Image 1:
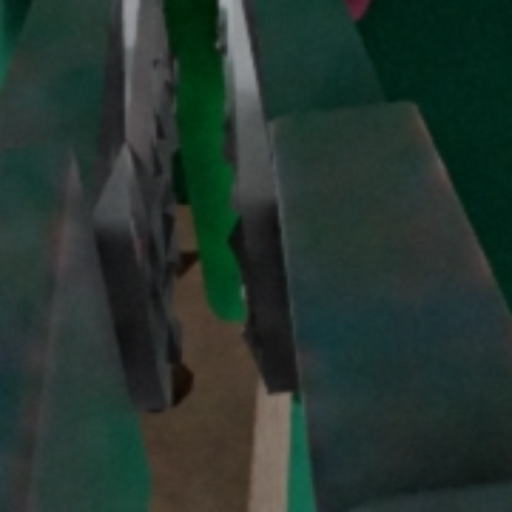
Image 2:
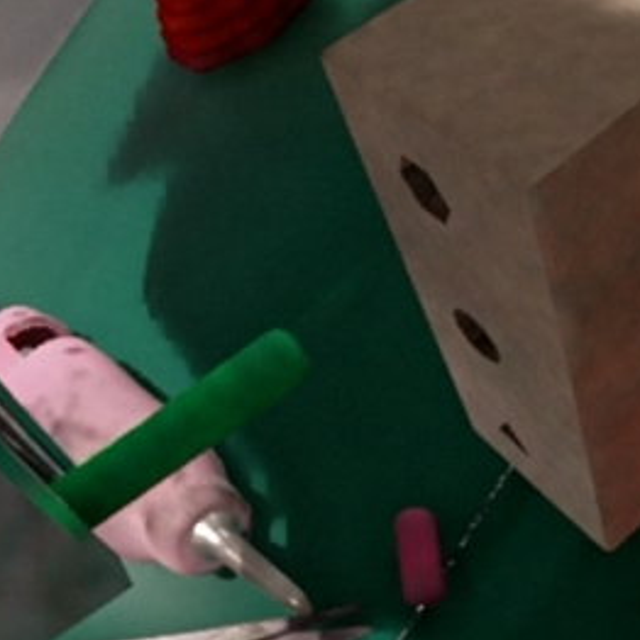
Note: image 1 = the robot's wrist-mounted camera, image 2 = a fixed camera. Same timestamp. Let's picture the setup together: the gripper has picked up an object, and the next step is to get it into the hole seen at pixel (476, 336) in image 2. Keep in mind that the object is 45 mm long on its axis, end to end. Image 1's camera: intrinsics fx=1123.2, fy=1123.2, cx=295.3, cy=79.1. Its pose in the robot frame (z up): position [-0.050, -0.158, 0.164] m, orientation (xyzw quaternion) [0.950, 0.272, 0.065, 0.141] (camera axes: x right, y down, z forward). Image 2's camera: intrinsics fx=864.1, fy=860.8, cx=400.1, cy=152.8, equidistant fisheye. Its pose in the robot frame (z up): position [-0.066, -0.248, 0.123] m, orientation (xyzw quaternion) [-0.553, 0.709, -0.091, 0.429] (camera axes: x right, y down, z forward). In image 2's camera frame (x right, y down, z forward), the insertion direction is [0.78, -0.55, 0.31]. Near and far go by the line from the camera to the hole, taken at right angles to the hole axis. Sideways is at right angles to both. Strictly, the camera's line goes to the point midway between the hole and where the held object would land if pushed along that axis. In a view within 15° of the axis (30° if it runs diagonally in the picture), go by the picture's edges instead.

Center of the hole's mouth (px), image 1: (160, 386)
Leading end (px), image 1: (241, 306)
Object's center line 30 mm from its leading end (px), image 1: (202, 49)
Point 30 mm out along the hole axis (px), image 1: (115, 161)
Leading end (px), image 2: (299, 347)
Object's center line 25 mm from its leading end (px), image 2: (92, 493)
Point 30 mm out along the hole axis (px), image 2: (221, 530)
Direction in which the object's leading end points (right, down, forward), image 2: [0.78, -0.54, 0.33]
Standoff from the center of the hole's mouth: 13.5 mm
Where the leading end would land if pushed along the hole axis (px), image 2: (407, 267)
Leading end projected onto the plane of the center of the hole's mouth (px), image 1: (254, 401)

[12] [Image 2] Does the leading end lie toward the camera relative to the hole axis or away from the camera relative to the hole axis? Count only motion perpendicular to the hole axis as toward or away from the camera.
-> Away

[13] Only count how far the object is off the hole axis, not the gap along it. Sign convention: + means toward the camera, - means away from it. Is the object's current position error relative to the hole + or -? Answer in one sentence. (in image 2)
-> The error is -.

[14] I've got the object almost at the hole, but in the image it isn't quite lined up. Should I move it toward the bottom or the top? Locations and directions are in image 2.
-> bottom

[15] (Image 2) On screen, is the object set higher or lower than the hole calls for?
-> higher

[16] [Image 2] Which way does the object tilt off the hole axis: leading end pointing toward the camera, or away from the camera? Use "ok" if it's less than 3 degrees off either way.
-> ok
